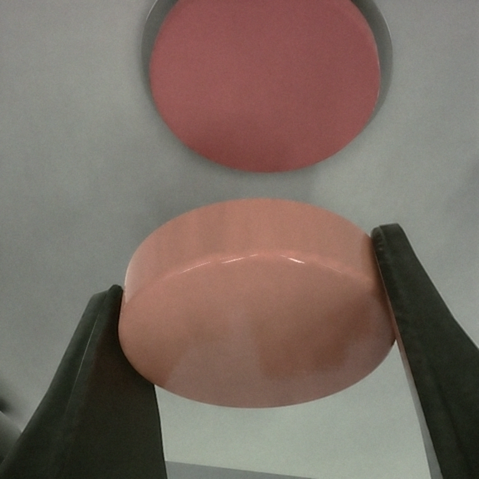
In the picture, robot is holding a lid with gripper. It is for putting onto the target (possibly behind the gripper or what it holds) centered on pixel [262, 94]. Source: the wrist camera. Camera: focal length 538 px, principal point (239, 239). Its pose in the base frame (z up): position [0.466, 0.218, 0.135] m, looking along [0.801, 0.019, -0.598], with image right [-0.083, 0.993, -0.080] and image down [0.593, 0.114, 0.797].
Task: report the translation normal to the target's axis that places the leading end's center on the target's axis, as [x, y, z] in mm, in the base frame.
[-27.2, -3.5, 0.0]
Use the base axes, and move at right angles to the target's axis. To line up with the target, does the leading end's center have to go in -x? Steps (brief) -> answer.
Move right ≈ -1.9 mm, along [-0.06, 1.00, 0.00]
Move away from the camera ≈ -27.4 mm, along [1.00, 0.06, 0.00]
x: -1.9 × -0.06 + -27.4 × 1.0 = -27.3 mm
Final answer: Yes
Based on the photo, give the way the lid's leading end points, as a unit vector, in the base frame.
[0.12, -0.08, -0.99]
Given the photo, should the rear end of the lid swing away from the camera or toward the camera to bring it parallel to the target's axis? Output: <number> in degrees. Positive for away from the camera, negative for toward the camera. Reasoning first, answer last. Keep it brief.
Leading end at (256, 293)
10 mm back along its center line: (257, 332)
If it were straight, that would be at (253, 335)
The difference has a component of 2.6 px toward the camera
At about 2.25 px/mm, that's 2.6 / 2.25 = 1.2 mm
Its rear end leans asin(1.2 / 10) = 7° that way, so its leading end points away from the camera
Final answer: +7
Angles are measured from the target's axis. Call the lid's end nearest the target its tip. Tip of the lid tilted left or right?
Left
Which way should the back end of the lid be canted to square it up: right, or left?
It should be canted left.
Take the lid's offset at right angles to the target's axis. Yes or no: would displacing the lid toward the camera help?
Yes
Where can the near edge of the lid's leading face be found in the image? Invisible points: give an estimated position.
(262, 197)
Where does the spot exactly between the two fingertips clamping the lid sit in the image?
(260, 301)
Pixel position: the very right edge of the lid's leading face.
(383, 294)
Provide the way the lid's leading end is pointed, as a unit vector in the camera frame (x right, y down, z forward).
[-0.01, -0.73, 0.69]
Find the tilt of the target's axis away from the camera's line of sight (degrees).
38 degrees
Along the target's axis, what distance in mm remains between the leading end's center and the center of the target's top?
32.3 mm
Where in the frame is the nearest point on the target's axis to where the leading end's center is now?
(252, 211)
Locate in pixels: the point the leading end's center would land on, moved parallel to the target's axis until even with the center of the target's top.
(263, 183)
